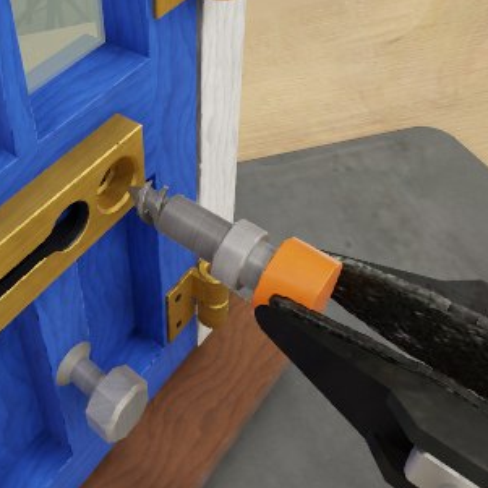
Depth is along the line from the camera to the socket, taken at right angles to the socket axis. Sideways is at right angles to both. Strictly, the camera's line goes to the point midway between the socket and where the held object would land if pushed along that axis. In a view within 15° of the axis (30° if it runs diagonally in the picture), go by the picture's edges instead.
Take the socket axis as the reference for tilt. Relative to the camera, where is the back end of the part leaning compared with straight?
Away from the camera

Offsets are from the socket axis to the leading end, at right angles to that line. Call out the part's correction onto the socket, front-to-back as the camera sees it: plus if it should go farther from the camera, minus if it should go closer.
+4.3 mm
